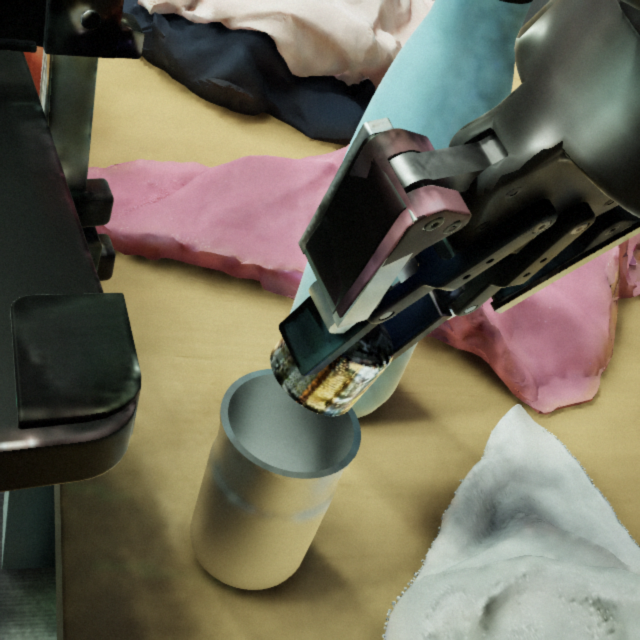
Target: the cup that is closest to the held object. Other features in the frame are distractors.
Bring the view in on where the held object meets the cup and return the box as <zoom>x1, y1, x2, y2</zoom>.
<zoom>170, 270, 420, 520</zoom>
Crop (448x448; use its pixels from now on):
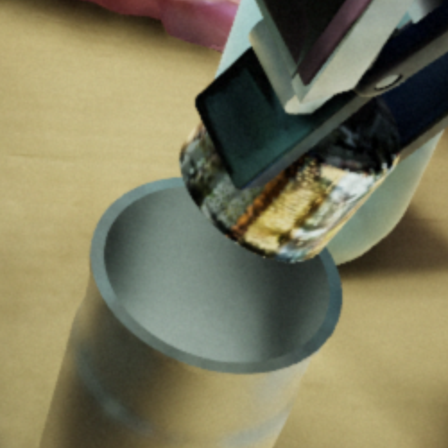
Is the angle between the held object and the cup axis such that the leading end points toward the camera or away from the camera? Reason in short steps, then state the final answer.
Leading end at [253, 194]
10 mm back along its center line: [277, 163]
If it were straight, that would be at [266, 161]
The difference has a component of 3.2 px away from the camera
At about 3.13 px/mm, that's 3.2 / 3.13 = 1.0 mm
Its top leans asin(1.0 / 10) = 6° that way, so its leading end points toward the camera
Answer: Toward
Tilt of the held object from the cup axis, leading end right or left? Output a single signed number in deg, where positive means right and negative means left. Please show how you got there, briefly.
Leading end at [253, 194]
10 mm back along its center line: [277, 163]
If it were straight, that would be at [266, 161]
The difference has a component of 12.1 px right
At about 4.73 px/mm, that's 12.1 / 4.73 = 2.6 mm
Its top leans asin(2.6 / 10) = 15° that way, so its leading end points left
Answer: -15
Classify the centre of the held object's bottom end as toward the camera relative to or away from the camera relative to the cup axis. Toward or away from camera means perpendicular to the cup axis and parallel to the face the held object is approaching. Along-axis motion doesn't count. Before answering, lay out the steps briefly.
Leading end at [253, 194], cup at [217, 271]
Gap along the axis ≈ 22.9 mm
Pushed straight in, it lands at [226, 264]
Its miss has a component of 9.8 px away from the camera
Scale that way ≈ 3.21 px/mm
Offset = 9.8 / 3.21 = 3.1 mm
Answer: Away
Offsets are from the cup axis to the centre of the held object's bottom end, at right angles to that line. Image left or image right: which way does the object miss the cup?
Image right
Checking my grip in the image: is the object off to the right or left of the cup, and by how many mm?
Right, 1.3 mm
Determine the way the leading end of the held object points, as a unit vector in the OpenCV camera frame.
[-0.52, 0.67, 0.53]
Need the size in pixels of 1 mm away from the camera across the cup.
3.2
